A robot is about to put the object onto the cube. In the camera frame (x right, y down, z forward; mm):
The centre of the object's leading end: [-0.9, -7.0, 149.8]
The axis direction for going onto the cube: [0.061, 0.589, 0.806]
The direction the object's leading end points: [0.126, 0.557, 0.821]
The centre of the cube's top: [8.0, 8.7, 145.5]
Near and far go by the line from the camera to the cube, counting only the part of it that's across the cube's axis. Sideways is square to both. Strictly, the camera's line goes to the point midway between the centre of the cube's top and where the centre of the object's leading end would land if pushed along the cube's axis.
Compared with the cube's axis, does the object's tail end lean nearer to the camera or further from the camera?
Nearer
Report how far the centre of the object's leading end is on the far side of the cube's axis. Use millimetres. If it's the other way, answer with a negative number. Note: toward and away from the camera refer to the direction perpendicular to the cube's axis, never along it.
15.5
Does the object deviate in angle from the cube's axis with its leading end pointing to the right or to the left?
Right
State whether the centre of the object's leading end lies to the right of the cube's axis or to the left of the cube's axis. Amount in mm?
Left, 7.8 mm
